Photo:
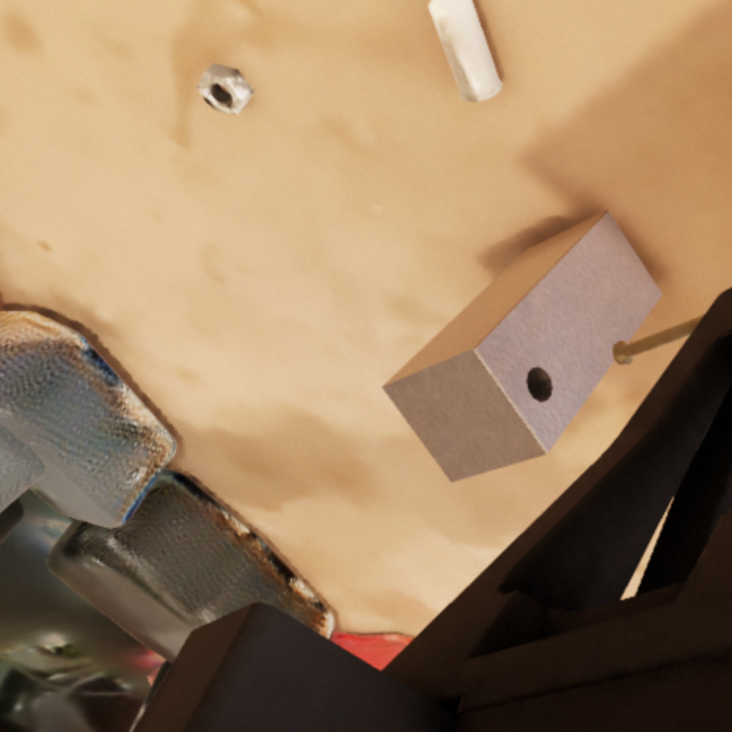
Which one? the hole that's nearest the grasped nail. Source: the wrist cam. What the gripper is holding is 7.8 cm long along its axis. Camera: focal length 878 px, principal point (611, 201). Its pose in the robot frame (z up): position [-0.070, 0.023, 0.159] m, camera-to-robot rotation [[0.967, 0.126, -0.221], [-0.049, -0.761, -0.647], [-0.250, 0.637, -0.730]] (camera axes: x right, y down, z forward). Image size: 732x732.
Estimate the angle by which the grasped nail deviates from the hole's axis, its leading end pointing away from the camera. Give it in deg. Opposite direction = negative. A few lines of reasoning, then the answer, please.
If it were straight, the grasped nail would be seen about 52° from end-on
It's seen about 44° from end-on
Its tail end leans 52 - 44 = 8° closer to the camera, so its leading end points farther from the camera
Final answer: +8
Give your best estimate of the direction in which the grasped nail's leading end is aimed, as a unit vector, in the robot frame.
[-0.72, -0.68, -0.10]
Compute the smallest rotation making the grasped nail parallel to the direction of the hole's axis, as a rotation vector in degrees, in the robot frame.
[-4, 5, -5]
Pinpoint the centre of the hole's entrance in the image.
(539, 384)
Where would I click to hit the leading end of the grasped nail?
(619, 354)
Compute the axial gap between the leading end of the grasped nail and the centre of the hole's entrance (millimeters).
22.0 mm
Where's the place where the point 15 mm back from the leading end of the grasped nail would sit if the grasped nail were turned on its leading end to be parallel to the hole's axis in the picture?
(681, 331)
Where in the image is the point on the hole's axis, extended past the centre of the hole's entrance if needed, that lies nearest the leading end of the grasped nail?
(619, 355)
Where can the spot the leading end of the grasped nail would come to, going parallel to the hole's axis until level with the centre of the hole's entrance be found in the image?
(540, 383)
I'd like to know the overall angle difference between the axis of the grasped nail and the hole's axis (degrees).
8°
